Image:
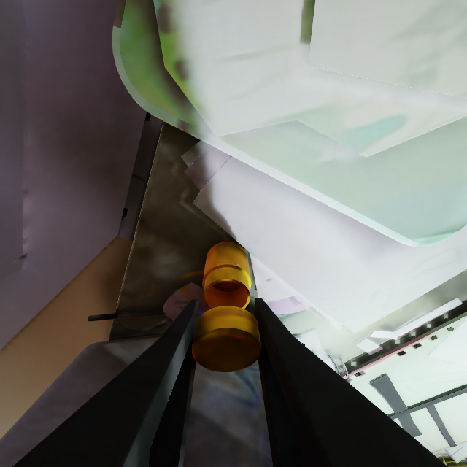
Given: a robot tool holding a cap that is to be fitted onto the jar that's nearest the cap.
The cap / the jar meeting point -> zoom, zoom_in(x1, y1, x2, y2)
zoom_in(180, 240, 300, 360)
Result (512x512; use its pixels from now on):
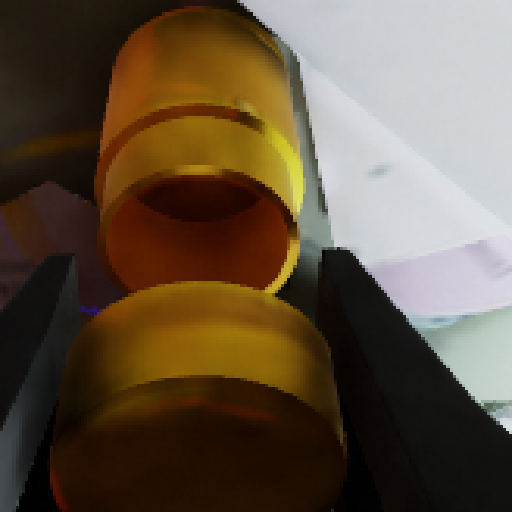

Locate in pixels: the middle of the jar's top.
(198, 246)

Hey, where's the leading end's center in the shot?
(198, 381)

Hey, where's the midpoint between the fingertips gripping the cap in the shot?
(199, 291)

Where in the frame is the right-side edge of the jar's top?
(300, 246)

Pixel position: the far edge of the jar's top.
(197, 320)

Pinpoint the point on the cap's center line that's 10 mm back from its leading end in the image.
(199, 469)

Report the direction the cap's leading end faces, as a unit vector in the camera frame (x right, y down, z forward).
[-0.03, -0.45, 0.89]

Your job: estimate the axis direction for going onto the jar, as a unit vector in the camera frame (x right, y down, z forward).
[-0.02, -0.45, 0.89]

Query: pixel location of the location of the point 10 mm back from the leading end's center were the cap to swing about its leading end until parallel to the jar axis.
(197, 469)

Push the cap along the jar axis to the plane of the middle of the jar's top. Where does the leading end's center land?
(200, 261)

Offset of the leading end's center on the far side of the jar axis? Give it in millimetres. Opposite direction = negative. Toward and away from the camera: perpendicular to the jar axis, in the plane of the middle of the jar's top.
+2

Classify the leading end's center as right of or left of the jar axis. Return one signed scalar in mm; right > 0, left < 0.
0

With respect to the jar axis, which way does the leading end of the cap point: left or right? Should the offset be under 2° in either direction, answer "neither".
neither
